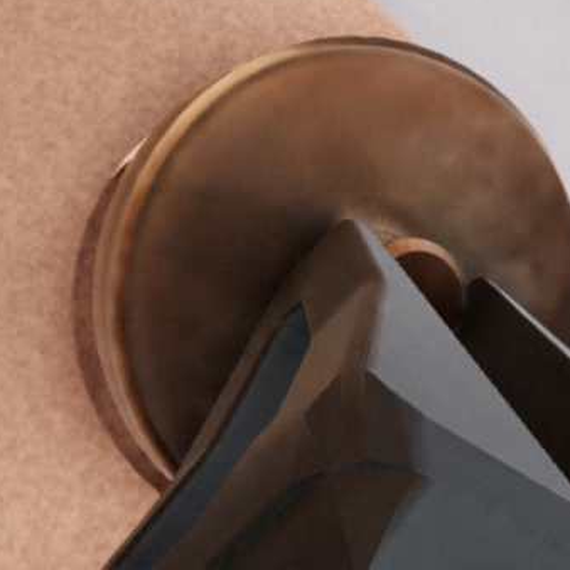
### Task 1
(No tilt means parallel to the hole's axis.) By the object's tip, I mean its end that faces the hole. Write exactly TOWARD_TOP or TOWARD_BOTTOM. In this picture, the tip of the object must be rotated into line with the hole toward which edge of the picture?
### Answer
TOWARD_BOTTOM
